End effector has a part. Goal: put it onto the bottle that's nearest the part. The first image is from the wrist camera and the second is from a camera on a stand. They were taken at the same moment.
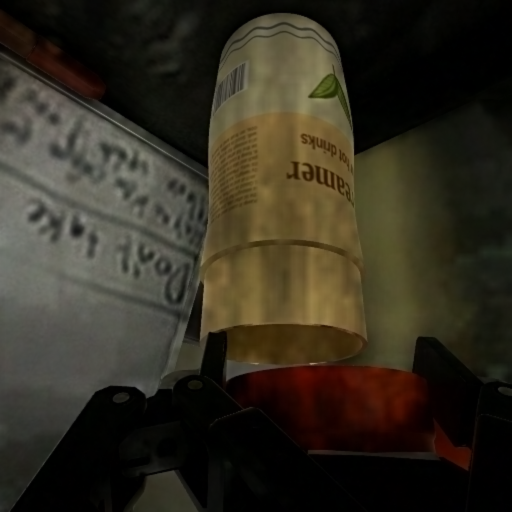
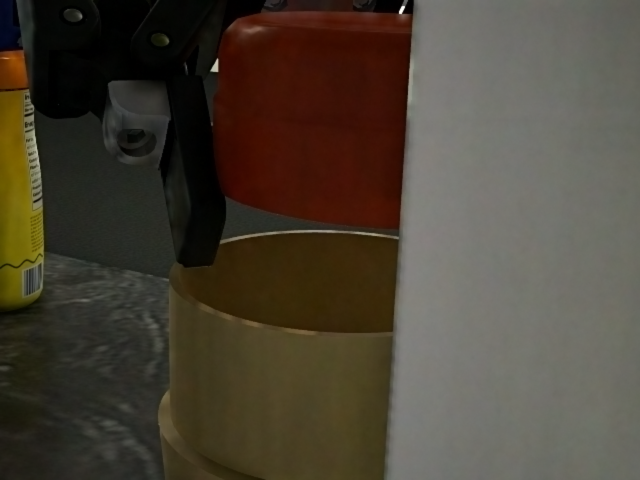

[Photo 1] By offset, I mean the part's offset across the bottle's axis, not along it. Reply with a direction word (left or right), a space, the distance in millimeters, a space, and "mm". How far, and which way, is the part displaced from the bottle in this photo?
right 15.4 mm
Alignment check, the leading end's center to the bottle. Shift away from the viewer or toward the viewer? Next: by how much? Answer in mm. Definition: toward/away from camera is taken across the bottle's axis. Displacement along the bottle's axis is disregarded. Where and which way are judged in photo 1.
6.4 mm away
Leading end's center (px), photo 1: (322, 386)
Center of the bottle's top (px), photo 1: (281, 348)
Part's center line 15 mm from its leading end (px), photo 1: (324, 429)
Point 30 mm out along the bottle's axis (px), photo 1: (282, 426)
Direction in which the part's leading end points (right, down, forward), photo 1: [0.01, -0.89, 0.45]
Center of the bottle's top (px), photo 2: (334, 274)
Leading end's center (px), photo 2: (387, 185)
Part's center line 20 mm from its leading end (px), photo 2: (392, 91)
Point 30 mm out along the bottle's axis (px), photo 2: (341, 130)
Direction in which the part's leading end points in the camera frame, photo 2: [-0.04, 0.96, 0.27]
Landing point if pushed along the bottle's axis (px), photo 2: (383, 258)
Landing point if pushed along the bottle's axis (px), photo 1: (319, 343)
